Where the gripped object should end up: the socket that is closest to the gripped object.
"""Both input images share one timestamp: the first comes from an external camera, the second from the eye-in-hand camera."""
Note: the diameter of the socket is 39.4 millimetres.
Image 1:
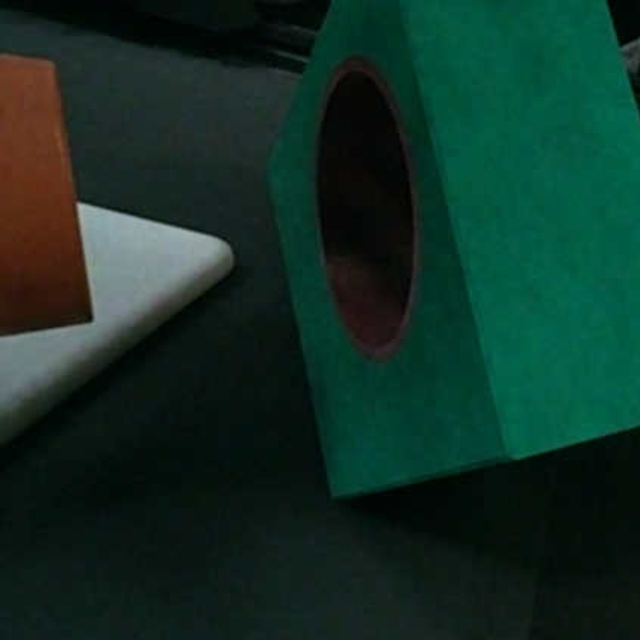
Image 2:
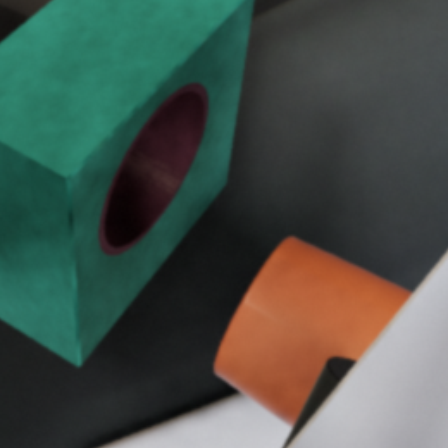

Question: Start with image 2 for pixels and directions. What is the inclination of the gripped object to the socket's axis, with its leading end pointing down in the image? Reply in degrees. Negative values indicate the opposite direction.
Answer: -1

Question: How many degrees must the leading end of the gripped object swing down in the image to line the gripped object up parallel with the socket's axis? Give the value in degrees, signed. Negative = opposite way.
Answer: 1

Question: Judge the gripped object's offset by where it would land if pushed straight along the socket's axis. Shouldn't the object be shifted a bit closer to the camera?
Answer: Yes

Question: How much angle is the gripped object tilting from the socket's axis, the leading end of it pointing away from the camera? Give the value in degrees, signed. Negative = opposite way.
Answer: -1
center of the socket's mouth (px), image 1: (358, 214)
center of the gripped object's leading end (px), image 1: (75, 196)
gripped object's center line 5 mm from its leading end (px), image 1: (28, 197)
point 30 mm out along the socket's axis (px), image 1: (107, 219)
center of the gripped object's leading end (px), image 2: (254, 303)
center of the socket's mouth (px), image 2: (156, 170)
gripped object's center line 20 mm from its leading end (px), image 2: (334, 349)
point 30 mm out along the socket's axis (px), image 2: (273, 232)
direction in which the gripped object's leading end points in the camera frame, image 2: [-0.86, -0.45, 0.24]
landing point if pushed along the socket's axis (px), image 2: (131, 234)
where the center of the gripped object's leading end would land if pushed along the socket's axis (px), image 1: (322, 196)

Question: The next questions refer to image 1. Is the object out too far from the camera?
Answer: Yes
